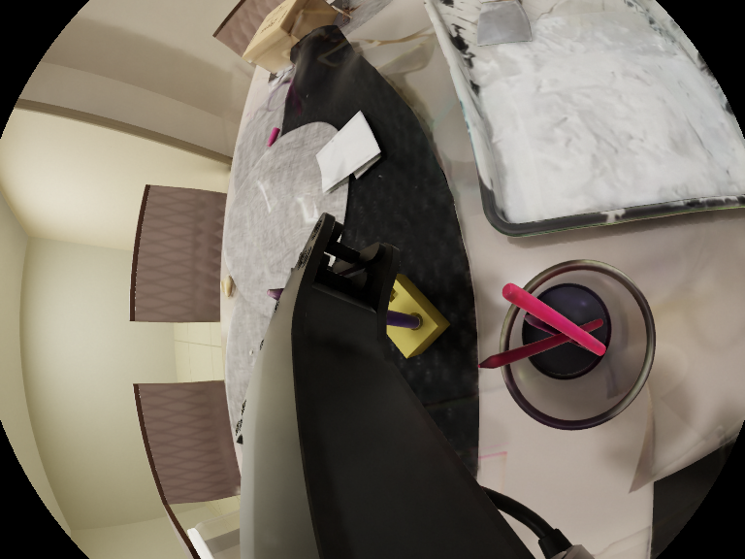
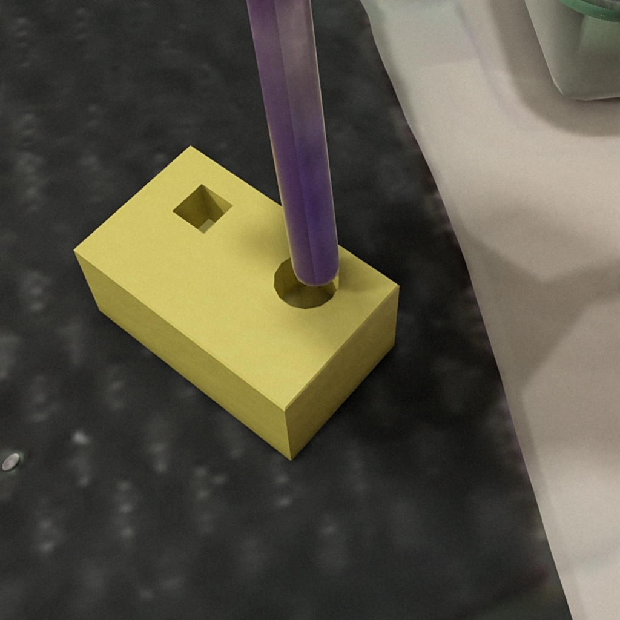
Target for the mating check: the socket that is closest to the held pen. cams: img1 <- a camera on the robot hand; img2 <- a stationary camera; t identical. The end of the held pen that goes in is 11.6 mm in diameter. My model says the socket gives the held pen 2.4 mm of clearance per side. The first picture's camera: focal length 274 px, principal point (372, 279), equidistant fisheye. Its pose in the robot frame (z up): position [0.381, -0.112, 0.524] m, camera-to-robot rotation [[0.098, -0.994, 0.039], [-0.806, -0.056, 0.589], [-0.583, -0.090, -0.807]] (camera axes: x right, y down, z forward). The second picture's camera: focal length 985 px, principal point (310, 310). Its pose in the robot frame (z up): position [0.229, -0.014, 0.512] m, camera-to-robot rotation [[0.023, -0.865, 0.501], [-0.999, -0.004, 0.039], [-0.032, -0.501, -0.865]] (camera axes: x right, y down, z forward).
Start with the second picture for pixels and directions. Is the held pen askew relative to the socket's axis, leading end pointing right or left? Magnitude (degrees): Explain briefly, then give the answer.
Leading end at (317, 273)
50 mm back along its center line: (296, 117)
If it were straight, that would be at (311, 139)
The difference has a component of 13.2 px left
At about 4.99 px/mm, that's 13.2 / 4.99 = 2.6 mm
Its rear end leans asin(2.6 / 50) = 3° that way, so its leading end points right
=> right, 3 degrees
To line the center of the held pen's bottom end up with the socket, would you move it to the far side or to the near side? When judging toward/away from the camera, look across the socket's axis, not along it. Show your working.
The second picture: leading end at (317, 273), socket at (306, 280)
The first picture: leading end at (415, 322), socket at (414, 321)
Let g be the gap along the axis, d the offset away from the second picture's camera, and s the offset to the right in the second picture
s ≈ 2.8 mm
In the second picture it looks 1.5 mm out along the axis: 0.53 g + 0.85 d - 0.01 s = 1.5
In the first picture it looks 1.0 mm across the axis (down is positive): -0.99 d + 0.15 s = 1.0
Solving: g = 3.8 mm, d = -0.6 mm
=> far side
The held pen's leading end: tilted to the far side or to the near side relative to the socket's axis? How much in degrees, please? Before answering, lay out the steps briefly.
Leading end at (317, 273)
50 mm back along its center line: (296, 117)
If it were straight, that would be at (311, 139)
The difference has a component of 24.3 px to the far side
At about 3.85 px/mm, that's 24.3 / 3.85 = 6.3 mm
Its rear end leans asin(6.3 / 50) = 7° that way, so its leading end points to the near side
=> near side, 7 degrees
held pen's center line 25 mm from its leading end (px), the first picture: (400, 319)
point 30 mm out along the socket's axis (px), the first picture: (397, 323)
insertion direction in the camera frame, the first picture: [0.58, 0.09, 0.81]
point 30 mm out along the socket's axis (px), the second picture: (301, 208)
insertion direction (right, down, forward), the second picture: [0.03, 0.50, 0.86]
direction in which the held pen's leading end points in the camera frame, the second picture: [0.09, 0.60, 0.79]
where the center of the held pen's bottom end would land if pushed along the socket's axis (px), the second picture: (317, 282)
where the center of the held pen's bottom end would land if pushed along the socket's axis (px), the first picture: (417, 322)
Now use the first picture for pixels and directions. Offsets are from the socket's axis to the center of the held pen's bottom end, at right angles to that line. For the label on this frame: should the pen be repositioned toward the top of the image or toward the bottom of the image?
Top
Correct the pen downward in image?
No
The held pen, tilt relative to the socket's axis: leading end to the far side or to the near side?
near side
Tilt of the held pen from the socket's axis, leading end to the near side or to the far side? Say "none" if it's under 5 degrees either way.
none
